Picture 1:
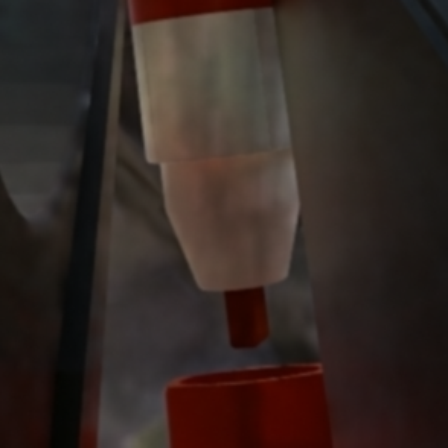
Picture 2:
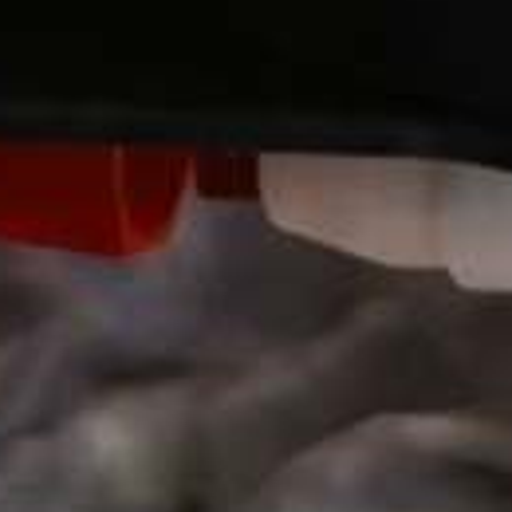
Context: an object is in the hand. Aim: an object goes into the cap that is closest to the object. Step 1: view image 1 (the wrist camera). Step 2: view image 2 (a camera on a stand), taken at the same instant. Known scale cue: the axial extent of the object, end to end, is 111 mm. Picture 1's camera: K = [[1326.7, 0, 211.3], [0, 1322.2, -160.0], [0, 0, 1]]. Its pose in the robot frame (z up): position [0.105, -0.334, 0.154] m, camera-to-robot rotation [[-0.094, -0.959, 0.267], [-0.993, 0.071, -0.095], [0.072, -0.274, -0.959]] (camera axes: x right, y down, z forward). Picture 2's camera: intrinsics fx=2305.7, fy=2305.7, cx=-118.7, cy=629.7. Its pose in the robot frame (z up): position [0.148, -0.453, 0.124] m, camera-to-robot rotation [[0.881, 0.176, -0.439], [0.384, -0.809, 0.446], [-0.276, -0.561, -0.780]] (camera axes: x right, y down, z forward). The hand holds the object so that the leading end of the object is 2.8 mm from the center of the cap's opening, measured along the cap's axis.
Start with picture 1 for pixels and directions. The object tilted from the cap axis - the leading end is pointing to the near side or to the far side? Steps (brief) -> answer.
If it were straight, the object would be seen about 86° from end-on
It's seen about 79° from end-on
Its tail end leans 86 - 79 = 7° to the near side, so its leading end points to the far side
=> Far side
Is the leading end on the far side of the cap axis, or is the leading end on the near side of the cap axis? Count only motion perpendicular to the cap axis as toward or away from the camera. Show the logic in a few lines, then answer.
Picture 1: leading end at (250, 343), cap at (250, 375)
Picture 2: leading end at (198, 159), cap at (159, 134)
Let g be the gap along the axis, d the offset away from picture 1's camera, and s the offset to the right in picture 1
s ≈ 0.3 mm
In picture 1 it looks 2.9 mm out along the axis: 1.0 g + 0.08 d = 2.9
In picture 2 it looks 1.4 mm across the axis (down is positive): 0.75 d + 0.66 s = 1.4
Solving: g = 2.8 mm, d = 1.6 mm
=> Far side
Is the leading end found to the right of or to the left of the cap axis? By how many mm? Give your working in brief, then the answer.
Leading end at (250, 343), cap at (250, 375)
Gap along the axis ≈ 2.8 mm
Pushed straight in, it lands at (253, 373)
Its miss has a component of 3.4 px right
Scale that way ≈ 10.05 px/mm
Offset = 3.4 / 10.05 = 0.3 mm
=> Right, 0.3 mm
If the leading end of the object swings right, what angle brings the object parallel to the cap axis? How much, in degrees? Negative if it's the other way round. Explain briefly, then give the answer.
Leading end at (250, 343)
30 mm back along its center line: (214, 45)
If it were straight, that would be at (221, 48)
The difference has a component of 6.5 px left
At about 9.43 px/mm, that's 6.5 / 9.43 = 0.7 mm
Its tail end leans asin(0.7 / 30) = 1° that way, so its leading end points right
=> -1
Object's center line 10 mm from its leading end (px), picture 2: (338, 159)
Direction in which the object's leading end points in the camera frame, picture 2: [-0.86, -0.09, 0.49]
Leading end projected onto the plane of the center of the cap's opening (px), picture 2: (160, 155)
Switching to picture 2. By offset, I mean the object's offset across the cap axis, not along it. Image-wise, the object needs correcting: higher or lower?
Higher
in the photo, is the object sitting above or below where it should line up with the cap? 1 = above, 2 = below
2
